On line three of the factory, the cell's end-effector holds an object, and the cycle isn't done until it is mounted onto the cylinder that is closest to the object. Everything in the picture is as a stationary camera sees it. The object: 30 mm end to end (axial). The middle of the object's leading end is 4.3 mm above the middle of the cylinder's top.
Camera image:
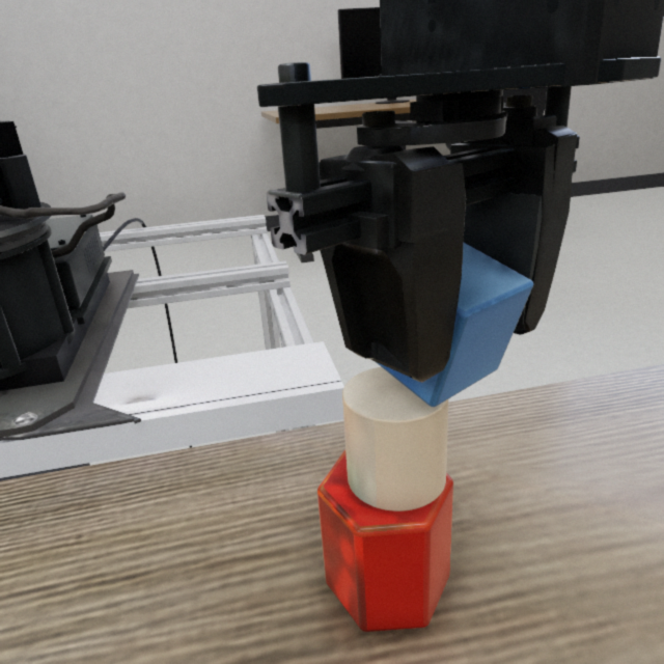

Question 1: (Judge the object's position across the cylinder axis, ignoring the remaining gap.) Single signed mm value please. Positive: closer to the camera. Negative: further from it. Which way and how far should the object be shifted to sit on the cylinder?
9.6
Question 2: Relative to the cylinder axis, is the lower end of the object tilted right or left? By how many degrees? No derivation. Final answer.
13° left
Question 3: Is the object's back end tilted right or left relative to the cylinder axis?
right
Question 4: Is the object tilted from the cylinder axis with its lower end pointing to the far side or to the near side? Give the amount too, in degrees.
11° to the far side
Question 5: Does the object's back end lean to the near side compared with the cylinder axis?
yes
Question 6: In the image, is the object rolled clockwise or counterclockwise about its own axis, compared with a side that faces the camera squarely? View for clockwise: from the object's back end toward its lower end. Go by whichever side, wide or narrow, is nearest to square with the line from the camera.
clockwise
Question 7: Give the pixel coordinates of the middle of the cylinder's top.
[394, 390]
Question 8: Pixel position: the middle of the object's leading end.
[428, 359]
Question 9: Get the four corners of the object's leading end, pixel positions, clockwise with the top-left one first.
[356, 349], [424, 318], [499, 370], [432, 411]
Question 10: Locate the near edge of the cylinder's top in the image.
[393, 420]
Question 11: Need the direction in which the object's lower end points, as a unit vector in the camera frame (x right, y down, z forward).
[-0.14, 0.79, 0.60]
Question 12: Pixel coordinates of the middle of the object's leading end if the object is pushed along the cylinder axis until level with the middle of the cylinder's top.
[428, 373]
